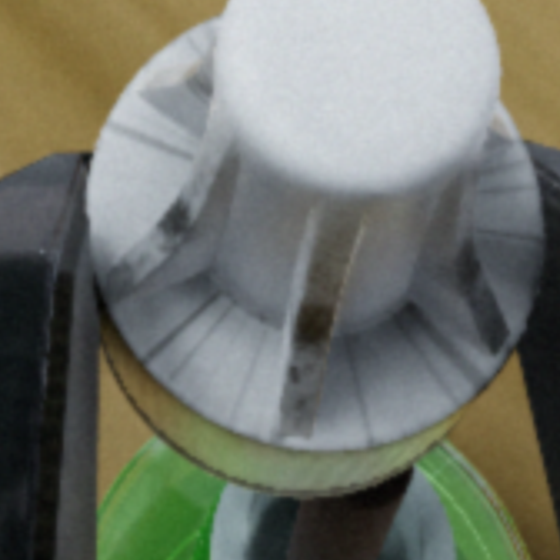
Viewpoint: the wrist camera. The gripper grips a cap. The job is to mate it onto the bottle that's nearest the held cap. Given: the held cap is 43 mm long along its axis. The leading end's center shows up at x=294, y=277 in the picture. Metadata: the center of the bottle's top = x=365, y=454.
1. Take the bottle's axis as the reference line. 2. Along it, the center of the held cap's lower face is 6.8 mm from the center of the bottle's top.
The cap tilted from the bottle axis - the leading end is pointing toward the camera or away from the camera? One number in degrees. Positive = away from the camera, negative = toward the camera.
8.9
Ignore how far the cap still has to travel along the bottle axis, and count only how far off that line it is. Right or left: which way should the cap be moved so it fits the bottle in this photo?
right
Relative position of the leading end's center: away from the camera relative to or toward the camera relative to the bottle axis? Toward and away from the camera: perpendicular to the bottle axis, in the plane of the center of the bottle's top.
Away
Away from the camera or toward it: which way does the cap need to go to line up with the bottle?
toward
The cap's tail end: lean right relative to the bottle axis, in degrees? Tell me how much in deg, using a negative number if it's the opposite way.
2.4
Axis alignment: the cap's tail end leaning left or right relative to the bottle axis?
Right
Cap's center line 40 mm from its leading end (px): x=354, y=68
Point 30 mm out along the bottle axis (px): x=424, y=279
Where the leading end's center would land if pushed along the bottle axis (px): x=287, y=315
